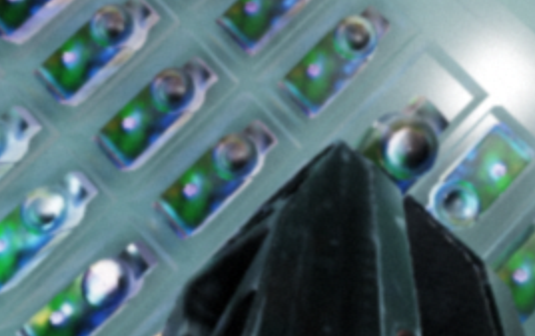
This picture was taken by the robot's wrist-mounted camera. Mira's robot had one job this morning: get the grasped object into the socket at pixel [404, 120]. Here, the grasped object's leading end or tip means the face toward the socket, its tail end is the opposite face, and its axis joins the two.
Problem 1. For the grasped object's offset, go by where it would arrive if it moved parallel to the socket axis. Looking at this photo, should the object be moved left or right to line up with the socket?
It should be moved right.

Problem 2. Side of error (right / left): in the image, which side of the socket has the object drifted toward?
Left

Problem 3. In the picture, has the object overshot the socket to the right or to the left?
It has overshot to the left.

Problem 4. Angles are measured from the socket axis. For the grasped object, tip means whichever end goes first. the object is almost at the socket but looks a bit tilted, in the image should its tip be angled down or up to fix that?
its tip should be angled down.

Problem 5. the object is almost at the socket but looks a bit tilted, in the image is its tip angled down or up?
its tip is angled up.

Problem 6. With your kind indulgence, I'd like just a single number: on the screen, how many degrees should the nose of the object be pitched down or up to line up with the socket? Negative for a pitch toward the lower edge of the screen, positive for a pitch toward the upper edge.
-14°

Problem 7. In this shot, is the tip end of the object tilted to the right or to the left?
It's tilted to the left.

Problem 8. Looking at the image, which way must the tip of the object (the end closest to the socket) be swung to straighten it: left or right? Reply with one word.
right

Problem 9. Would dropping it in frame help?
No

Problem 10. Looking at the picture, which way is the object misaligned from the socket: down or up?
Down
